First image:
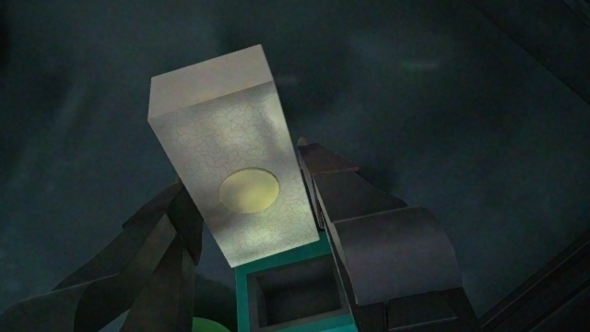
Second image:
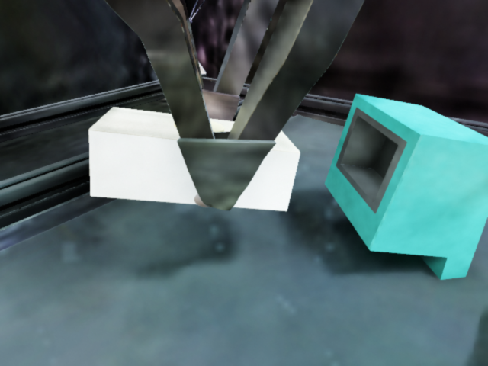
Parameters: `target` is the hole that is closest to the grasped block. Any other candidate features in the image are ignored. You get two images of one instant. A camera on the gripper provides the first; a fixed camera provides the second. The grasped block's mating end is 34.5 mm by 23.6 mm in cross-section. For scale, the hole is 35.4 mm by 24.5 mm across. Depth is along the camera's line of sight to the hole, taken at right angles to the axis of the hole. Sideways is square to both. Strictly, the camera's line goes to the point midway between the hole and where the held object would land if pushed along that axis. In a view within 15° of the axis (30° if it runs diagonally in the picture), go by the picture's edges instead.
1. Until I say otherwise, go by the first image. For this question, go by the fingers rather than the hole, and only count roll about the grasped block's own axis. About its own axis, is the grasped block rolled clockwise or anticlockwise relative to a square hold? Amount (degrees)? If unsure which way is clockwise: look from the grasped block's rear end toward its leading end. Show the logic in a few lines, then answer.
Across its leading end, its midline runs from (228, 243) to (312, 217)
Square in the fingers, that would run from (228, 240) to (313, 220)
So it's rolled about 6° anticlockwise
=> anticlockwise, 6°

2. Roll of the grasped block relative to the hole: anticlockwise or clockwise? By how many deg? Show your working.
Across its leading end, its midline runs from (228, 243) to (312, 217)
Matched to the hole, that would run from (228, 240) to (313, 219)
So it's rolled about 5° anticlockwise
=> anticlockwise, 5°

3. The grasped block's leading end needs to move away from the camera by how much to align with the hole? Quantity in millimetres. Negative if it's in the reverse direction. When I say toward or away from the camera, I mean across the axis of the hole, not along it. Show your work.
The first image: leading end at (270, 230), hole at (296, 292)
The second image: leading end at (282, 165), hole at (365, 156)
Let g be the gap along the axis, d the offset away from the first image's camera, and s the offset to the right in the first image
s ≈ 0.1 mm
In the first image it looks 25.2 mm out along the axis: 0.51 g + 0.86 d = 25.2
In the second image it looks 30.5 mm out along the axis: 0.87 g + 0.06 d + 0.5 s = 30.5
Solving: g = 34.4 mm, d = 8.9 mm
=> -8.9

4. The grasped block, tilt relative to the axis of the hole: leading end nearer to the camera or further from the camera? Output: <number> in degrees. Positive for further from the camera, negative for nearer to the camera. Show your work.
If it were straight, the grasped block would be seen about 39° from end-on
It's seen about 41° from end-on
Its rear end leans 41 - 39 = 2° further from the camera, so its leading end points nearer to the camera
=> -2
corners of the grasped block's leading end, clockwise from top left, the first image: (225, 221), (305, 196), (320, 240), (231, 268)
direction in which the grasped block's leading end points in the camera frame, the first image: [0.21, 0.71, 0.67]
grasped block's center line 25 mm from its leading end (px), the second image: (221, 159)
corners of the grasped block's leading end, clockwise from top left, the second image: (278, 126), (300, 152), (287, 211), (269, 176)
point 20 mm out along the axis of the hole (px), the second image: (320, 149)
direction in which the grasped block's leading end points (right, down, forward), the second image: [0.98, 0.09, 0.18]
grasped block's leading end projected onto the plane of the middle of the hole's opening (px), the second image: (359, 176)
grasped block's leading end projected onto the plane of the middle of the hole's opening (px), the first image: (289, 275)

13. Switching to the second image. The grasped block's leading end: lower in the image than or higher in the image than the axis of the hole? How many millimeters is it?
lower, 8.7 mm

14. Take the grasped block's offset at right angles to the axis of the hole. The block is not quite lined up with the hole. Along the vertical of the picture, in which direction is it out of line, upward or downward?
Downward

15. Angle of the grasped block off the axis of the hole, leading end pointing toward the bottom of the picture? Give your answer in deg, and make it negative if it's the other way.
-2

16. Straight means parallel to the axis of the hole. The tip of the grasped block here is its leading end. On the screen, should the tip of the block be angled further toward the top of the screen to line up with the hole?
No
